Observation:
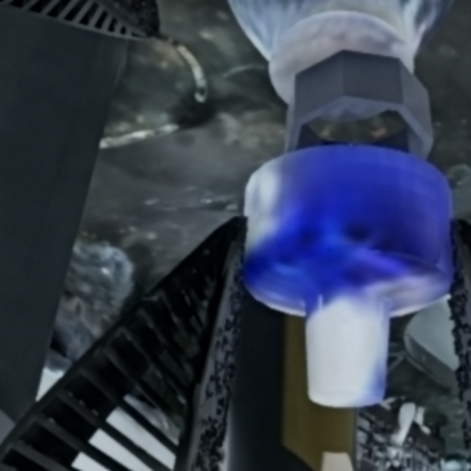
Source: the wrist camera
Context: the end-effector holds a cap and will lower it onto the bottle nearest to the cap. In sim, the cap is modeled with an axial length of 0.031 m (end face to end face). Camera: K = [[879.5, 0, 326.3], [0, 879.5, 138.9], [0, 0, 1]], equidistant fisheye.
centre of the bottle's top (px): (357, 151)
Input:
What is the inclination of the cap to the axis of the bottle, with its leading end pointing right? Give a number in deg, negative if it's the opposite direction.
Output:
1
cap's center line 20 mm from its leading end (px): (347, 322)
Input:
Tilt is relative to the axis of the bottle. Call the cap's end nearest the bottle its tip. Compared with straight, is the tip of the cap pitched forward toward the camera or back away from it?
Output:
The tip is pitched forward toward the camera.
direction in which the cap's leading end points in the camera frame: [0.02, -0.87, 0.50]
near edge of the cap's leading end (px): (346, 142)
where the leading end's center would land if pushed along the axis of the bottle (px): (347, 125)
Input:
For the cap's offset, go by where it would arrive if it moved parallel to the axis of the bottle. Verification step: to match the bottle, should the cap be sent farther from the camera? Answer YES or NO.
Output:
YES
